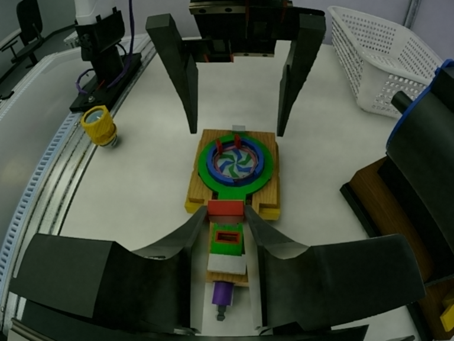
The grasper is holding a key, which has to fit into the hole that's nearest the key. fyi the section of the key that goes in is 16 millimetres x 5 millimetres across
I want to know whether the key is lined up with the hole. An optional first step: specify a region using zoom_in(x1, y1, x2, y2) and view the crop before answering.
zoom_in(180, 170, 280, 270)
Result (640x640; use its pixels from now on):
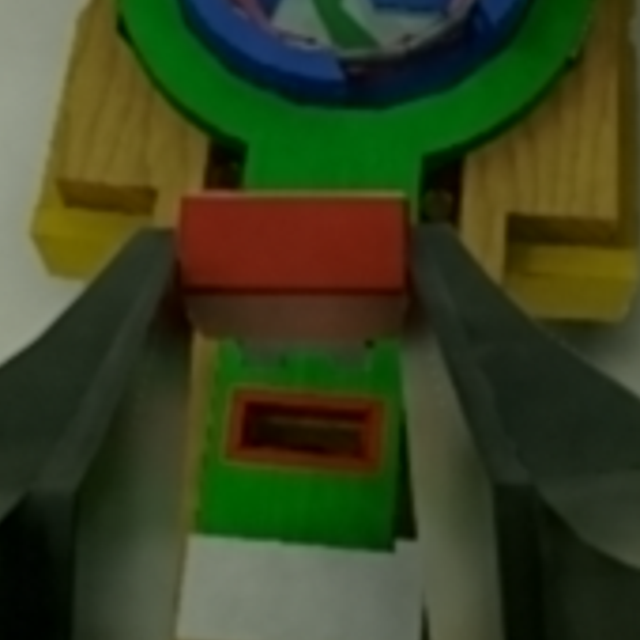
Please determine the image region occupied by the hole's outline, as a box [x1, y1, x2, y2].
[242, 403, 367, 456]
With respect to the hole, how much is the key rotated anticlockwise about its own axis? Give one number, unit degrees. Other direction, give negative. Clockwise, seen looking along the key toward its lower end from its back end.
+5
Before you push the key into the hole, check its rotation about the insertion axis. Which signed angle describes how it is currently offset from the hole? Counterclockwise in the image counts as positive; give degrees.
+5°
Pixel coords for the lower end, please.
(308, 356)
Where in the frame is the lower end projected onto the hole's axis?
(296, 359)
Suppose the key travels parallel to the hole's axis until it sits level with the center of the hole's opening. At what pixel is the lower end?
(316, 427)
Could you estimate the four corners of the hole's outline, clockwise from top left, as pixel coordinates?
(247, 403), (367, 413), (363, 456), (242, 446)
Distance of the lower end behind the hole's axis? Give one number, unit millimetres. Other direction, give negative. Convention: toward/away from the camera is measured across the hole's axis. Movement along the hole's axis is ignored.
+0.2
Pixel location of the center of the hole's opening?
(305, 430)
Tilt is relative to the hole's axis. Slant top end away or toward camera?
away
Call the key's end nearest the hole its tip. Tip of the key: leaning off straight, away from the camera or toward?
Away
